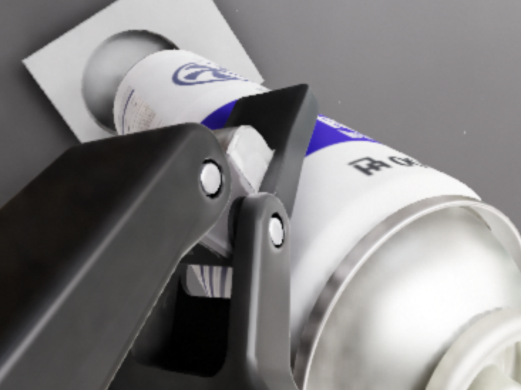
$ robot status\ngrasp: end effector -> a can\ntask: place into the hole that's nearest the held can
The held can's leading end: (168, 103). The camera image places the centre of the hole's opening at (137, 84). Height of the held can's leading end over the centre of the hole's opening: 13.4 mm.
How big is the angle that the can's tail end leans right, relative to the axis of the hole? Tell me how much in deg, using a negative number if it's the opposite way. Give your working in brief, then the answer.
Leading end at (168, 103)
50 mm back along its center line: (202, 134)
If it were straight, that would be at (186, 119)
The difference has a component of 16.1 px right
At about 2.28 px/mm, that's 16.1 / 2.28 = 7.1 mm
Its tail end leans asin(7.1 / 50) = 8° that way, so its leading end points left
Answer: 8
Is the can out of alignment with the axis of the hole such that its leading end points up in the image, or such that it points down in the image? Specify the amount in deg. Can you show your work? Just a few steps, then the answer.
Leading end at (168, 103)
50 mm back along its center line: (202, 134)
If it were straight, that would be at (186, 119)
The difference has a component of 16.1 px down in the image
At about 2.34 px/mm, that's 16.1 / 2.34 = 6.9 mm
Its tail end leans asin(6.9 / 50) = 8° that way, so its leading end points up in the image
Answer: 8° up
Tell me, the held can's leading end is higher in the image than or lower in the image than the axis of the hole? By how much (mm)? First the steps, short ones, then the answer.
Leading end at (168, 103), hole at (137, 84)
Gap along the axis ≈ 13.4 mm
Pushed straight in, it lands at (164, 100)
Its miss has a component of 16.5 px down in the image
Scale that way ≈ 1.78 px/mm
Offset = 16.5 / 1.78 = 9.3 mm
Answer: 9.3 mm lower
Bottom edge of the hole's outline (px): (137, 139)
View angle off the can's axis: 23°
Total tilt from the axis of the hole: 11°
